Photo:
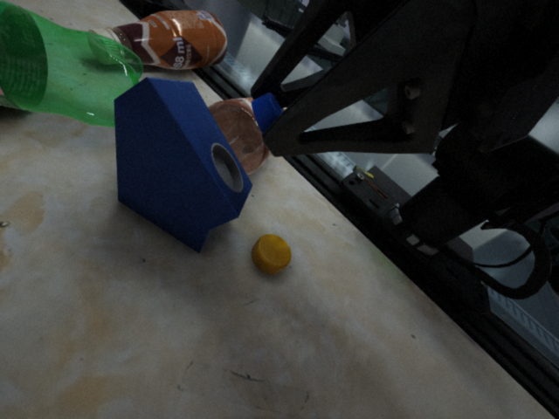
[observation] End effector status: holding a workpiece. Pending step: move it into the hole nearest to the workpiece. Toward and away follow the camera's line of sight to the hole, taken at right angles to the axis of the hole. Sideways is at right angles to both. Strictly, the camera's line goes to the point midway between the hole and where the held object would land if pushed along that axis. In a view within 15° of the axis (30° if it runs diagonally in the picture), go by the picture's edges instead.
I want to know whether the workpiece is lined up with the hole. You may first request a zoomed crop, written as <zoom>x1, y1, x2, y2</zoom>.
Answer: <zoom>160, 50, 320, 210</zoom>
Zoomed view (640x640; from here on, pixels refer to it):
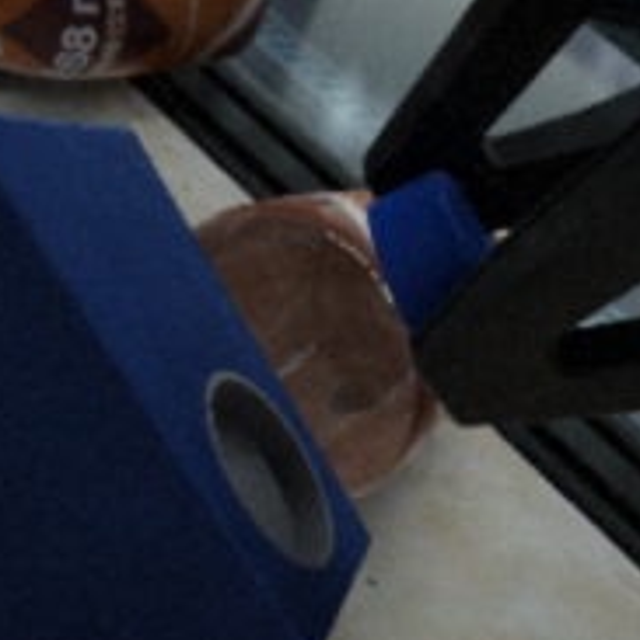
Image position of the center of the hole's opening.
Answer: (274, 470)
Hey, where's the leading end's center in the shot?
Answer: (421, 307)
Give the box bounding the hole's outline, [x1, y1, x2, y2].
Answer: [211, 379, 328, 560]
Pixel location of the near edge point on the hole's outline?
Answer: (240, 493)
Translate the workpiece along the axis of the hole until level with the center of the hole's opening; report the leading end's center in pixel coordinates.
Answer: (235, 405)
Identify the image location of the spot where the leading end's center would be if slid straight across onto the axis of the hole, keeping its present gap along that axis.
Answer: (457, 379)
